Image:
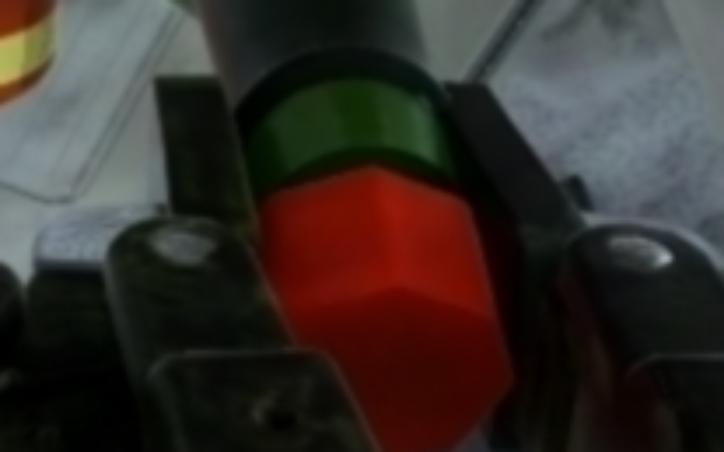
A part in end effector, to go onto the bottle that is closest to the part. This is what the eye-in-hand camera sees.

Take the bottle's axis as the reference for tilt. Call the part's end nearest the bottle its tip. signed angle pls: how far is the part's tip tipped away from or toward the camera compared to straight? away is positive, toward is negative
-5°
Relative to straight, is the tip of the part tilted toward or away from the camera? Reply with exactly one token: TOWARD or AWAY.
TOWARD
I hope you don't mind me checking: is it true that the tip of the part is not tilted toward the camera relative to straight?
No
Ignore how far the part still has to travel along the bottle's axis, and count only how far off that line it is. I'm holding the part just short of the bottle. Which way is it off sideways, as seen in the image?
Left.
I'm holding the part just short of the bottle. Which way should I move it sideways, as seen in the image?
Right.
